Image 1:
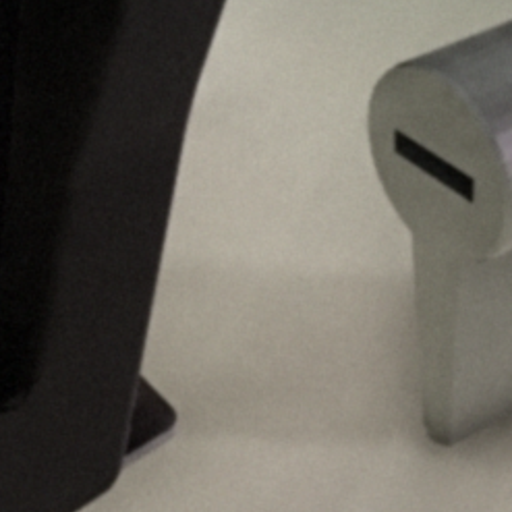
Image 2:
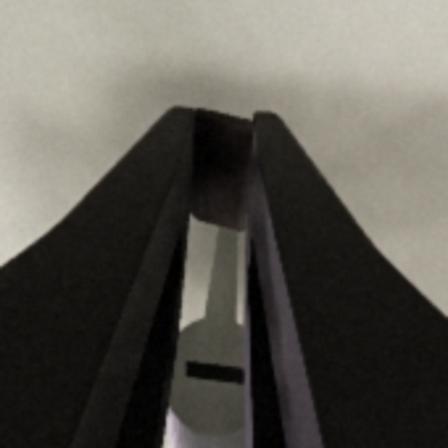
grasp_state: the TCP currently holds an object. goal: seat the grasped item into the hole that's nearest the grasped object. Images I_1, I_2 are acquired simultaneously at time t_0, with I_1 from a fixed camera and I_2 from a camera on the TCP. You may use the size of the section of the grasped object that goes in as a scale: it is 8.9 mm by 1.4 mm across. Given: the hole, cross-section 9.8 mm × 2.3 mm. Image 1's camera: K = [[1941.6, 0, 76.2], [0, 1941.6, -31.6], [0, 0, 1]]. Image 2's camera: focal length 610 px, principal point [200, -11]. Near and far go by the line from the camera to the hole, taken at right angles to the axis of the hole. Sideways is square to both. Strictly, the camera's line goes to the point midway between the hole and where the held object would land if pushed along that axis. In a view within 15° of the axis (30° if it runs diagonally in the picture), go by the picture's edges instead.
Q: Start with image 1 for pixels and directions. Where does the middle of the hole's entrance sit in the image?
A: [433, 165]
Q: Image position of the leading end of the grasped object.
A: [152, 389]
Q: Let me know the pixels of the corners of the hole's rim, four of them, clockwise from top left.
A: [394, 128], [473, 179], [473, 203], [394, 151]
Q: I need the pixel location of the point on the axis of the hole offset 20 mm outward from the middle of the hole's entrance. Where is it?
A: [232, 250]
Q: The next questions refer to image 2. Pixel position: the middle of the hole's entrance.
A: [215, 372]
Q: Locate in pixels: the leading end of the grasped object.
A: [219, 222]
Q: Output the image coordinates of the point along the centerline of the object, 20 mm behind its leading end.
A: [222, 118]
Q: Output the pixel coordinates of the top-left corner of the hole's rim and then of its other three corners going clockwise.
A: [185, 360], [246, 368], [245, 384], [183, 376]
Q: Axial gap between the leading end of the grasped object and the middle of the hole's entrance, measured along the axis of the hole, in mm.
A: 28.3 mm
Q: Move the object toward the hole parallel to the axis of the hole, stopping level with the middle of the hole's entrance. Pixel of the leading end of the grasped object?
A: [217, 312]
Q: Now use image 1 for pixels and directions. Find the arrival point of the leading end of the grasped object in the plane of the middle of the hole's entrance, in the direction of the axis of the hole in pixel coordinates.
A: [436, 261]
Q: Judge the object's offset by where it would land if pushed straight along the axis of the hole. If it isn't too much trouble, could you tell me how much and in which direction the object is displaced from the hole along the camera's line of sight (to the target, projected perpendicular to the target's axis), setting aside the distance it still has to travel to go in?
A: 5.8 mm away from the camera
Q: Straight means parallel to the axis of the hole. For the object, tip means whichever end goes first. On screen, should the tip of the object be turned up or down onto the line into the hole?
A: down
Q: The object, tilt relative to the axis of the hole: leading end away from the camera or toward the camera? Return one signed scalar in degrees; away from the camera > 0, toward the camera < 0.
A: -5
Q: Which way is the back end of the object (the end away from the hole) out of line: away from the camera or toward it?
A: Away from the camera
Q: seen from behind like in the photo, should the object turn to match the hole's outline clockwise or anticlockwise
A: anticlockwise
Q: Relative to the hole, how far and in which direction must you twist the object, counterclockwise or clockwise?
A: Twist it 13° counterclockwise.
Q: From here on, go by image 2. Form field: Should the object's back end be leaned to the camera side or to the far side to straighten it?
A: The back end should be leaned 7° to the camera side.
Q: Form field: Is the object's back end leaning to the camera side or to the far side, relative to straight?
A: The back end leans 7° to the far side.
